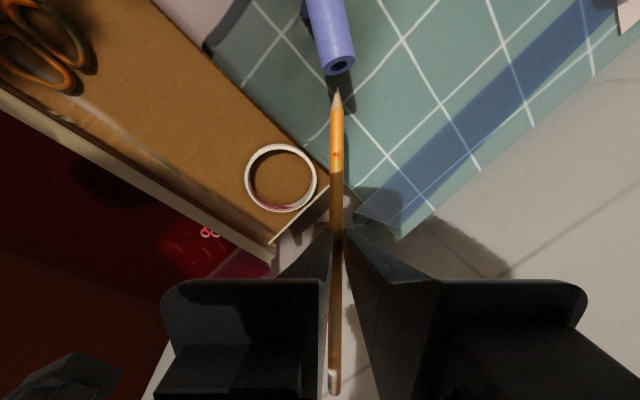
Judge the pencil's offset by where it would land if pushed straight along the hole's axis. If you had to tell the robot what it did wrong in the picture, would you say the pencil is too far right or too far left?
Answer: I'd say it's too far left.
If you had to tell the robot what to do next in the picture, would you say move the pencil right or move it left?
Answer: I'd say move it right.
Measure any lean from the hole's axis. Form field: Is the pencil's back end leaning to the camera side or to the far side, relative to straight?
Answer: The back end leans 10.6° to the camera side.
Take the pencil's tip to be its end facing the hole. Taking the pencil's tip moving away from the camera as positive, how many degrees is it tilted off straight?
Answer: 10.6°
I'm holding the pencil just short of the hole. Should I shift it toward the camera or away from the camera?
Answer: I should shift it toward the camera.
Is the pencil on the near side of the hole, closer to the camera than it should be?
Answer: No
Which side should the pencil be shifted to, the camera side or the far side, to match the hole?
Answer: The camera side, 5.2 mm.
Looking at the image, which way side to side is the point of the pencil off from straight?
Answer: Right
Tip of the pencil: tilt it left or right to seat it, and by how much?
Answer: Left by 13.2°
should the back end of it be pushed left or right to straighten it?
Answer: right
